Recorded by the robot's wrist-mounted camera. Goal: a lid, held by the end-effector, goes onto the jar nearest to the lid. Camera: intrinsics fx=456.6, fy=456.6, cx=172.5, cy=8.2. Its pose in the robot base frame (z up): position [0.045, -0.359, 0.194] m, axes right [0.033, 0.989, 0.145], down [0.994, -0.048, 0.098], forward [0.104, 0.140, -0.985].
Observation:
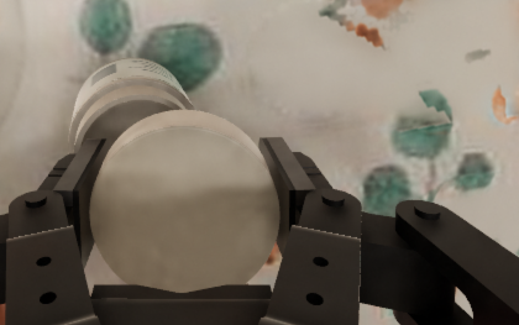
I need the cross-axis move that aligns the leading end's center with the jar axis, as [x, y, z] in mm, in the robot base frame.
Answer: [-3.6, -11.7, 0.0]
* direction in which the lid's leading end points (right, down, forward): [0.03, -0.12, 0.99]
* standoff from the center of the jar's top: 19.4 mm
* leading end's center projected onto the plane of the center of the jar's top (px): [174, 164]

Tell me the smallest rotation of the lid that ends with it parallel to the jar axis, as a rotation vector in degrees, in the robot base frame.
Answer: [-10, -1, 0]

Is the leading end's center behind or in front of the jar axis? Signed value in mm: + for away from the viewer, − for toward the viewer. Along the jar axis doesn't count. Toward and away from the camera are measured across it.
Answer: 5.9

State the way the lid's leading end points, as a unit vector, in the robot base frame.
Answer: [-0.01, 0.18, -0.98]
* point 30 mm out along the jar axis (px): [147, 205]
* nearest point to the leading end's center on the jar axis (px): [143, 186]
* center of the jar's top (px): [139, 157]
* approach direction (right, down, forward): [-0.14, -0.10, 0.98]

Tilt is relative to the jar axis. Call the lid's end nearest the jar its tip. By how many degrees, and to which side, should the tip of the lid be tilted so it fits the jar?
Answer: 10° to the left

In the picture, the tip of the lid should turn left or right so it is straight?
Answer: left
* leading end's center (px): [184, 193]
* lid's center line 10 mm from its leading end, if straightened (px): [190, 211]

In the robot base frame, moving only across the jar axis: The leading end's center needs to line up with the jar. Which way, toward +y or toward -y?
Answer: -y
